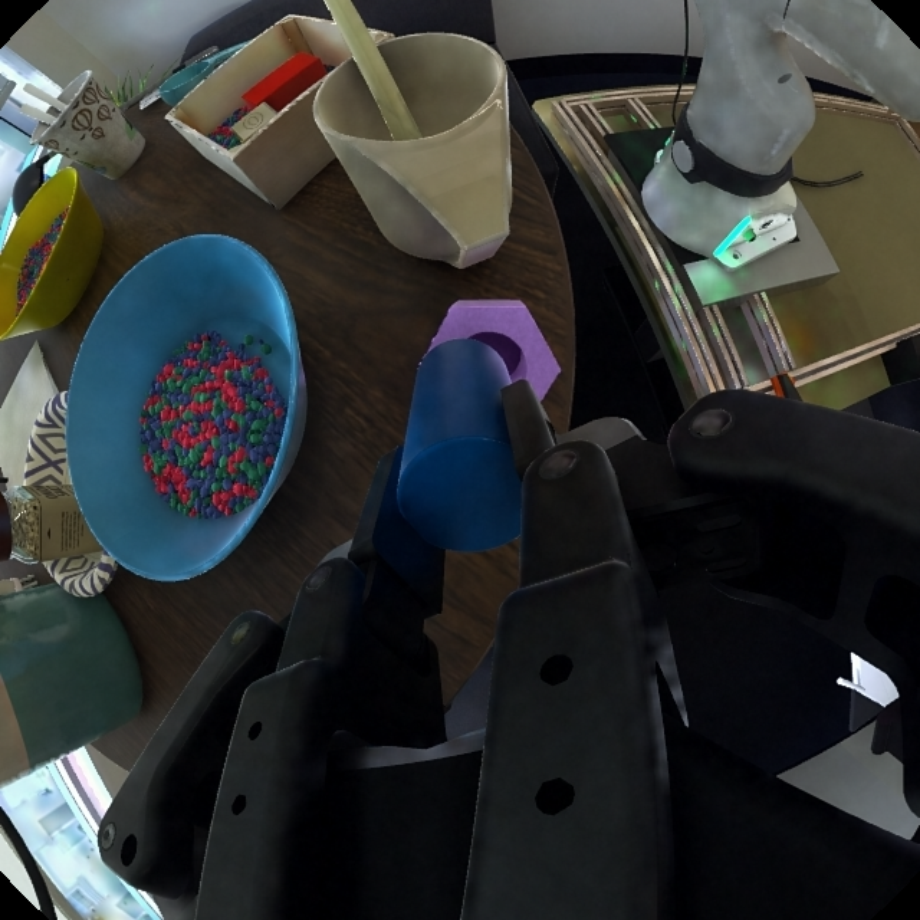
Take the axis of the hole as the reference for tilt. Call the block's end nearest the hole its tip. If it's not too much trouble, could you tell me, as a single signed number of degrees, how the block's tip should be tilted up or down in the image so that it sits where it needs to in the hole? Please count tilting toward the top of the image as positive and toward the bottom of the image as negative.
-8.3°
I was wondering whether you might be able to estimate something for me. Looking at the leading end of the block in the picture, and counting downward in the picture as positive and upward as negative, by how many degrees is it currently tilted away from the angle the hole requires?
-8.3°
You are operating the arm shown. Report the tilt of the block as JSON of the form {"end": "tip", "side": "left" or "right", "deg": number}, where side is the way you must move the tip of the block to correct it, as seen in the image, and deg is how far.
{"end": "tip", "side": "right", "deg": 5.6}
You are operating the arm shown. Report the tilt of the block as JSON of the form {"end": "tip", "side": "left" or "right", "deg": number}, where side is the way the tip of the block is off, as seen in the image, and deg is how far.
{"end": "tip", "side": "left", "deg": 5.6}
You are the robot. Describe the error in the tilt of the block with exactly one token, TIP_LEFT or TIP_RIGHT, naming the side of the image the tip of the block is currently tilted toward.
TIP_LEFT
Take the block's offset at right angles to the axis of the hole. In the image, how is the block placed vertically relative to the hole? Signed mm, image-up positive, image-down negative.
+3.3 mm
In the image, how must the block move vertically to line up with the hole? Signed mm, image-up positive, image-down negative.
-3.3 mm
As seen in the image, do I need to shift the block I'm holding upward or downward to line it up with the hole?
downward
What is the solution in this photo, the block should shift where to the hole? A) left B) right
B
